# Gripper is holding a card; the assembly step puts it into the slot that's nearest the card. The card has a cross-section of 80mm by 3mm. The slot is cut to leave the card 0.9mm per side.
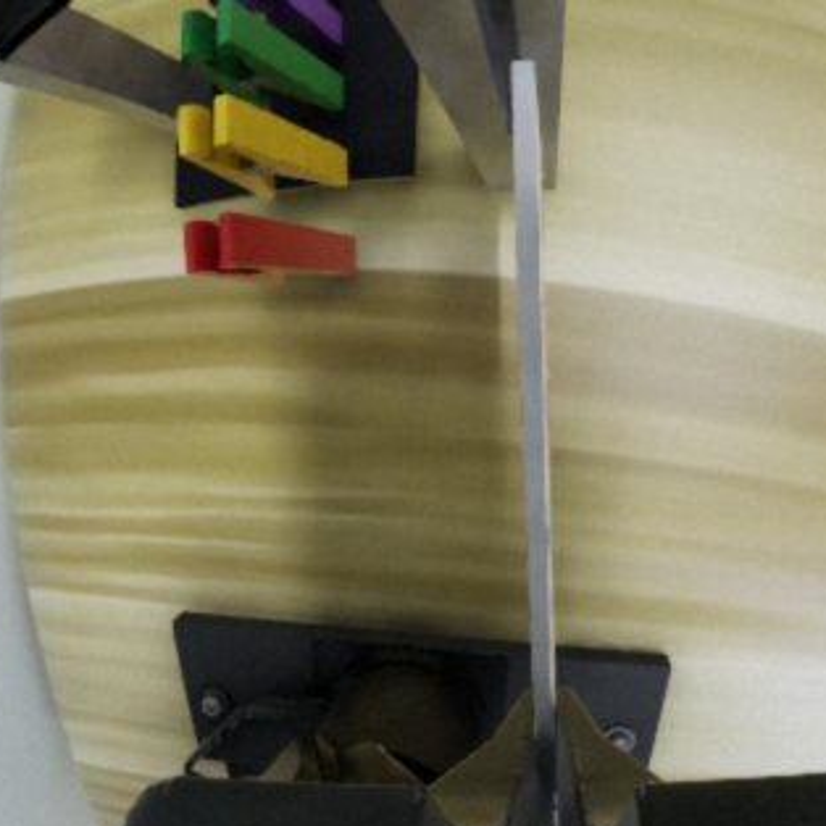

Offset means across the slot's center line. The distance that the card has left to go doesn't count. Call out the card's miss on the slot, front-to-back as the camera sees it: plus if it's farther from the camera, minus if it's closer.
+13 mm
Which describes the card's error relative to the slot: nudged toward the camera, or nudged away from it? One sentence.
It's nudged away from the camera.
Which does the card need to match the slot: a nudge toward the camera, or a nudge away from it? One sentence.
It needs a nudge toward the camera.
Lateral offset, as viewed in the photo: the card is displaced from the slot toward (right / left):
Right
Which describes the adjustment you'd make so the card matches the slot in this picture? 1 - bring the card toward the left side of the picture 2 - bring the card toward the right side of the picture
1
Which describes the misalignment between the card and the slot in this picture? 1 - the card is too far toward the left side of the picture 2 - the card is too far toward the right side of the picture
2
